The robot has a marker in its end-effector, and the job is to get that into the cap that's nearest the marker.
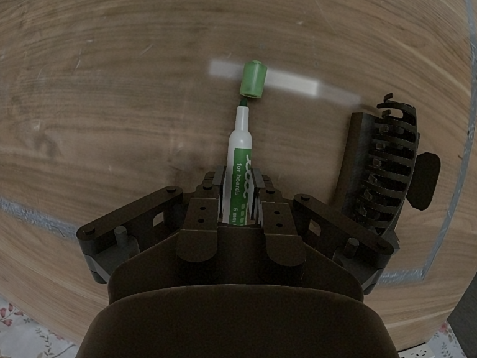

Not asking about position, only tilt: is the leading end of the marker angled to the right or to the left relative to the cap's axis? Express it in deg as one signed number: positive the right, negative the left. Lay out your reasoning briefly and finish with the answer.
Leading end at (244, 97)
50 mm back along its center line: (239, 169)
If it were straight, that would be at (232, 167)
The difference has a component of 7.5 px to the right
At about 1.42 px/mm, that's 7.5 / 1.42 = 5.3 mm
Its rear end leans asin(5.3 / 50) = 6° that way, so its leading end points to the left
Answer: -6

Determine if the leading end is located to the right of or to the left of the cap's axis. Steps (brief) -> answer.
Leading end at (244, 97), cap at (250, 95)
Gap along the axis ≈ 3.2 mm
Pushed straight in, it lands at (245, 93)
Its miss has a component of 4.9 px to the left
Scale that way ≈ 1.42 px/mm
Offset = 4.9 / 1.42 = 3.5 mm
Answer: left
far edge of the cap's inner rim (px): (250, 96)
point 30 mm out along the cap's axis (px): (242, 135)
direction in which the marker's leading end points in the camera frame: [0.07, -0.98, -0.17]
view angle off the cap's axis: 82°
